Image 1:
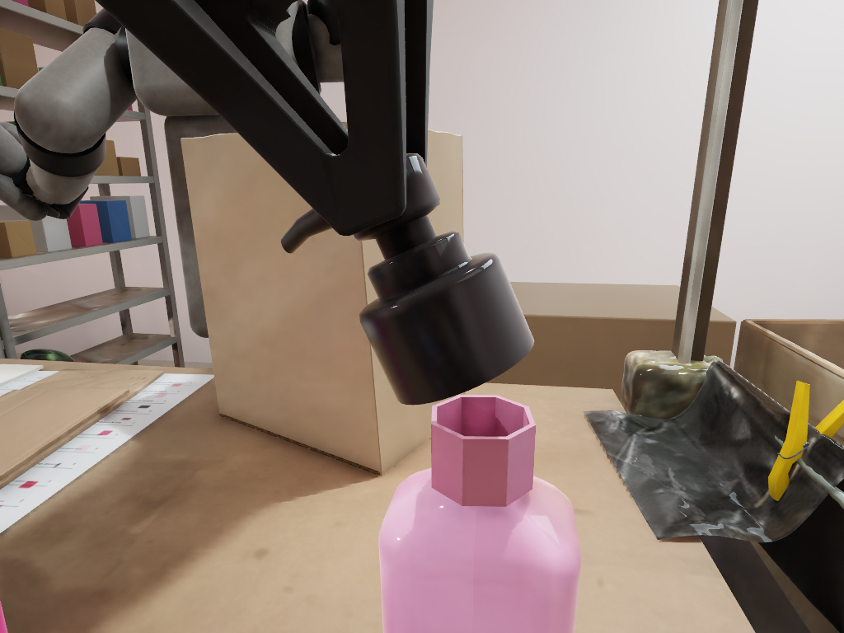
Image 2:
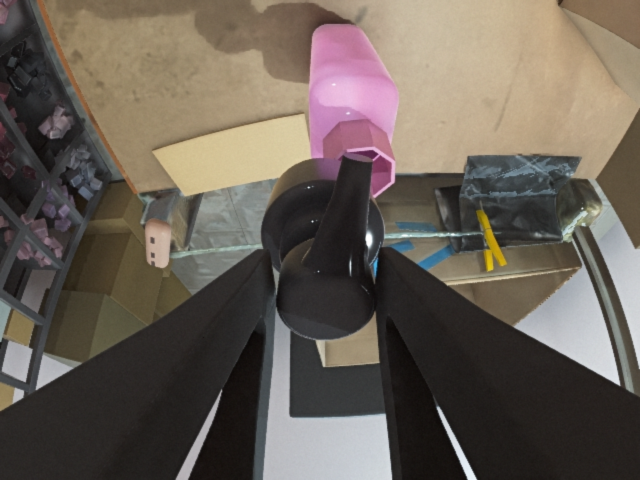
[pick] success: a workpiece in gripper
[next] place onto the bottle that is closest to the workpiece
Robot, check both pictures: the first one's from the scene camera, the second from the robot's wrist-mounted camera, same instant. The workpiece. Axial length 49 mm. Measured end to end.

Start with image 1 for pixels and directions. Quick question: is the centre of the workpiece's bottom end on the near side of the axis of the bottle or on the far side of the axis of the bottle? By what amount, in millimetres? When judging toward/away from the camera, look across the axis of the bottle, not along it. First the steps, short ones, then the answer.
Image 1: leading end at (463, 366), bottle at (481, 415)
Image 2: leading end at (321, 207), bottle at (360, 175)
Let g be the gap along the axis, d the offset away from image 1's camera, and s the offset to the right in image 1
s ≈ -4.7 mm
In image 1 it looks 11.1 mm out along the axis: 0.9 g + 0.43 d + 0.01 s = 11.1
In image 2 it looks -14.8 mm across the axis (right is positive): 0.99 d - 0.13 s = -14.8
Solving: g = 19.8 mm, d = -15.6 mm
Answer: near side, 15.6 mm

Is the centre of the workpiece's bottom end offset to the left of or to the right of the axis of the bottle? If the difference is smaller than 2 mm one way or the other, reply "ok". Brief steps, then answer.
Leading end at (463, 366), bottle at (481, 415)
Gap along the axis ≈ 19.8 mm
Pushed straight on, it lands at (463, 441)
Its miss has a component of 18.2 px left
Scale that way ≈ 3.84 px/mm
Offset = 18.2 / 3.84 = 4.7 mm
Answer: left

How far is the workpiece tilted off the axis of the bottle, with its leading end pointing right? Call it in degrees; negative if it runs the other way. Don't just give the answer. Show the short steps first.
Leading end at (463, 366)
30 mm back along its center line: (411, 250)
If it were straight, that would be at (465, 239)
The difference has a component of 53.8 px left
At about 4.42 px/mm, that's 53.8 / 4.42 = 12.2 mm
Its tail end leans asin(12.2 / 30) = 24° that way, so its leading end points right
Answer: 24

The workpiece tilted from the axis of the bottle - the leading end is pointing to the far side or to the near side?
near side
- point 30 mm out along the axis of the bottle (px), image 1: (483, 309)
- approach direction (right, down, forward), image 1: [0.01, 0.97, 0.25]
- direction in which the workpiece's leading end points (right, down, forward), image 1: [0.41, 0.90, 0.15]
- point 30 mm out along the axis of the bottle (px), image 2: (369, 237)
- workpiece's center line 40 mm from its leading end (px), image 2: (325, 282)
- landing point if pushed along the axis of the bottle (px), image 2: (320, 169)

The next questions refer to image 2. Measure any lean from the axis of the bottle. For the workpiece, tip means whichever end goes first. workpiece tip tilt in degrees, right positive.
-3

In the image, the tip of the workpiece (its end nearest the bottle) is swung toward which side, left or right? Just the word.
left
